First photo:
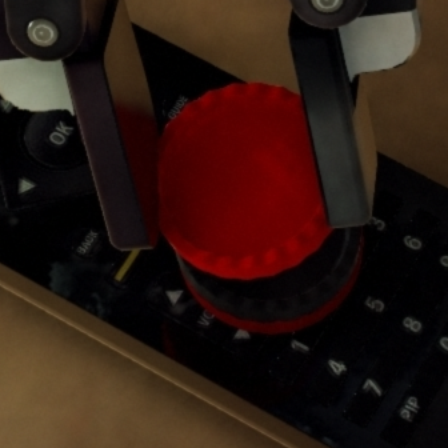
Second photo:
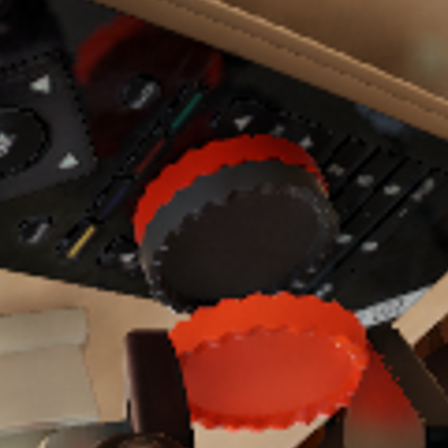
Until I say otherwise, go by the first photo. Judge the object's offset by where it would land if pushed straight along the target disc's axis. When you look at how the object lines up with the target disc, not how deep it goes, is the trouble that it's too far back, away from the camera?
No

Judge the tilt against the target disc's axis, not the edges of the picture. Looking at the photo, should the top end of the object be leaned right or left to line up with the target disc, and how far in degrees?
Right, 12.4°

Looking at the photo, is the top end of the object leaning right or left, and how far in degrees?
Left, 12.4°

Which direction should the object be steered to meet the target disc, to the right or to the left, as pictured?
It should be steered to the right.

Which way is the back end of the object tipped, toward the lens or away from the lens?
Toward the lens

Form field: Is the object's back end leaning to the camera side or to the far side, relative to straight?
The back end leans 4.8° to the camera side.
